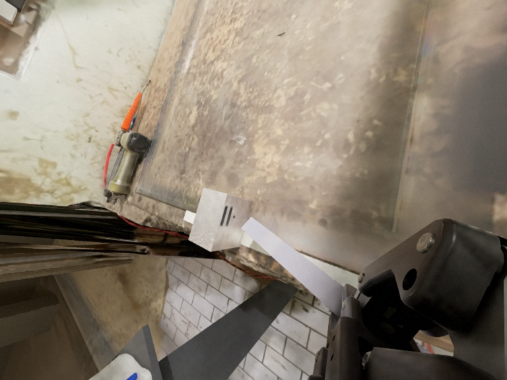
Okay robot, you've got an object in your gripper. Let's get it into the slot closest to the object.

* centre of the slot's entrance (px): (229, 216)
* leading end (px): (246, 222)
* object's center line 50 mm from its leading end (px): (273, 245)
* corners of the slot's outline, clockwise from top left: (230, 207), (232, 208), (228, 224), (225, 224)
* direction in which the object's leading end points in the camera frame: [-0.61, -0.34, 0.72]
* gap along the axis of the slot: 29.0 mm
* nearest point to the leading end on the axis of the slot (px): (246, 222)
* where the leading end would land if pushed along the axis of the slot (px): (229, 216)

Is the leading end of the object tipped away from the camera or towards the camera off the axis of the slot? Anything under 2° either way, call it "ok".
away

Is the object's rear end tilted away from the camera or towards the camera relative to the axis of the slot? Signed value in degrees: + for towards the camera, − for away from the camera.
13

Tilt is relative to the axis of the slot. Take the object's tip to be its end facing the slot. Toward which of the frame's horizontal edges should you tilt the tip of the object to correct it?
Toward the bottom edge

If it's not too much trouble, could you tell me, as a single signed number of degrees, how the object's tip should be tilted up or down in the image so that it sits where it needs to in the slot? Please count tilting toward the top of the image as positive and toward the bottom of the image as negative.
-15°

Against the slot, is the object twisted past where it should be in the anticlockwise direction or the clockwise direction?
clockwise

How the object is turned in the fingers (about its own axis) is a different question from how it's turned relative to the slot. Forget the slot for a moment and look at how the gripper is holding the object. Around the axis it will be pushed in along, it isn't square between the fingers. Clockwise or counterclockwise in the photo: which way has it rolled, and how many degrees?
clockwise, 24 degrees

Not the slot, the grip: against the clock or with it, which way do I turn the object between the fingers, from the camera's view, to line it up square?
against

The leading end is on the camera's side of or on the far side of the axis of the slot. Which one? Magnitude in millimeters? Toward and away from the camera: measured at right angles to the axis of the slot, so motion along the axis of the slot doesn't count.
Unclear from this view: probably between 7.0 mm to the camera's side and 3.0 mm to the far side. I'd look again from closer, or from another side.
